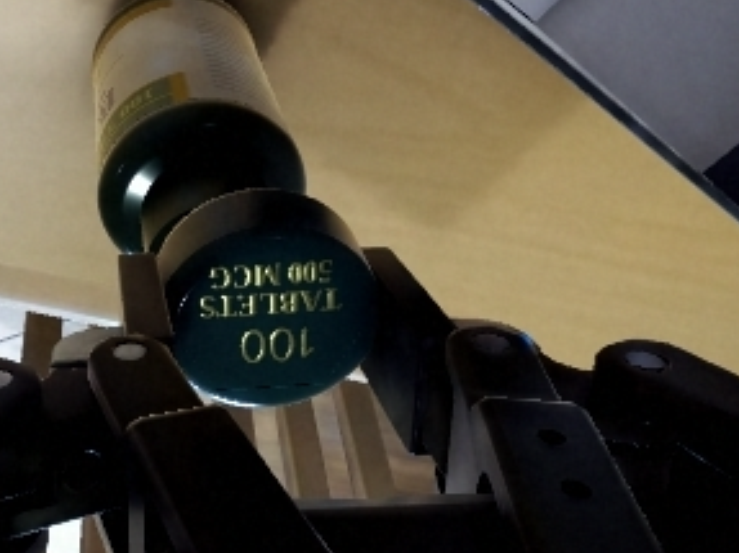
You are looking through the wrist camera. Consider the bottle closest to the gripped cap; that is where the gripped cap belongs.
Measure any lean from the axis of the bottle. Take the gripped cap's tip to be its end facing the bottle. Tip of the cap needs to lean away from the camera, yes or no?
No
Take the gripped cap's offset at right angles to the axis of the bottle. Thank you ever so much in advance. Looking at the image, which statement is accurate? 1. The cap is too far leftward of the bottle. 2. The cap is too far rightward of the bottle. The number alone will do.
2
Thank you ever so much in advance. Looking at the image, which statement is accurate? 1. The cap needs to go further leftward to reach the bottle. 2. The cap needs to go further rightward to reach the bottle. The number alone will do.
1
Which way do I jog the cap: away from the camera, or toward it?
away
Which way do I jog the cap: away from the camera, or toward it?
away
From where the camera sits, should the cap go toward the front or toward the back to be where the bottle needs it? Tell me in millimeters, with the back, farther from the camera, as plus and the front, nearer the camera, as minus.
+11 mm
